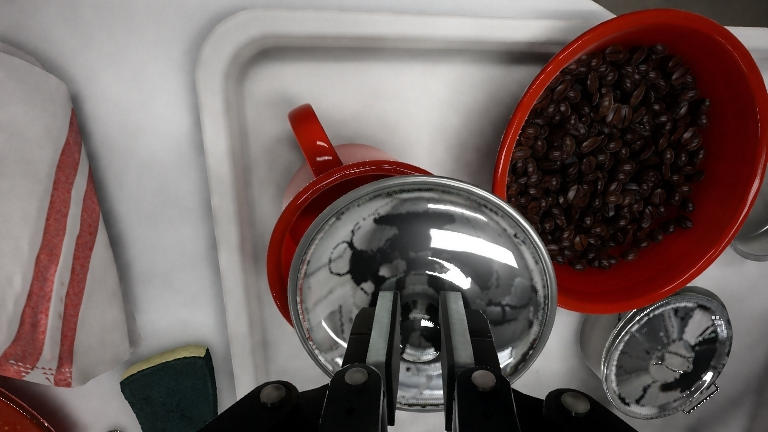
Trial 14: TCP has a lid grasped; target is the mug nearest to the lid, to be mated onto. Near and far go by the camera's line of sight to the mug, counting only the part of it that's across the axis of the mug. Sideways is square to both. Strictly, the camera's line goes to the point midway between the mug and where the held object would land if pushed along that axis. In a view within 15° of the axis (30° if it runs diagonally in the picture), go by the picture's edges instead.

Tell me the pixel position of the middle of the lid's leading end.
(418,302)

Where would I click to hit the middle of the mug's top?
(376,265)

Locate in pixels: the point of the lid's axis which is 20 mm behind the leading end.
(418,334)

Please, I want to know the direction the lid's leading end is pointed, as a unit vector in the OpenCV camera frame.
[0.08, -0.33, 0.94]

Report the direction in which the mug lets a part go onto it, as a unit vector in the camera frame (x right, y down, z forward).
[-0.20, -0.31, 0.93]

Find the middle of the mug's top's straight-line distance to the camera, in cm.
18.8 cm

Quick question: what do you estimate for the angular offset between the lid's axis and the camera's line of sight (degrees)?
30°

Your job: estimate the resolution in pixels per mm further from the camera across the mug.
2.1

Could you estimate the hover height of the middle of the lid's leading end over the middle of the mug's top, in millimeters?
34.0 mm

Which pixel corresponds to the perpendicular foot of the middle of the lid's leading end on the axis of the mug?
(394,304)

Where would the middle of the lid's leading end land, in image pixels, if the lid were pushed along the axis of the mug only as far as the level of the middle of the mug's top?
(397,263)

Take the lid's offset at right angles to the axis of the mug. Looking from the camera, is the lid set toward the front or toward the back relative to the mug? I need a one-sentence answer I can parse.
It is set toward the back.

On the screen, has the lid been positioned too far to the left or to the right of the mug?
It has been positioned too far to the right.

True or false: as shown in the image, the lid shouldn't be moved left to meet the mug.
False
